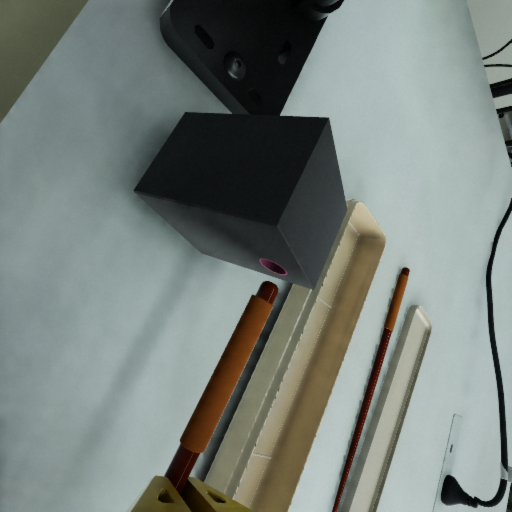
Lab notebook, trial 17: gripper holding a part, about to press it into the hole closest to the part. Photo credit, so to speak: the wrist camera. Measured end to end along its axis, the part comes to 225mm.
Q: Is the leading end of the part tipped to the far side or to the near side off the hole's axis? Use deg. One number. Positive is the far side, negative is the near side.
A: -1
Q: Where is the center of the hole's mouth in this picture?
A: [273, 267]
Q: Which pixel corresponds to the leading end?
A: [272, 283]
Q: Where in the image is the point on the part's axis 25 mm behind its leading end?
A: [241, 345]
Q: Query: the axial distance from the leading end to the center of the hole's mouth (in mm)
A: 7
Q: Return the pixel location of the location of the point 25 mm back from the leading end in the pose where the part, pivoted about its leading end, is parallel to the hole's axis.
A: [243, 345]
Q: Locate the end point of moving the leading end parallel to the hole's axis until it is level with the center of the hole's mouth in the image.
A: [279, 267]
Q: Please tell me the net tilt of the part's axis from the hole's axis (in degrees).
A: 2
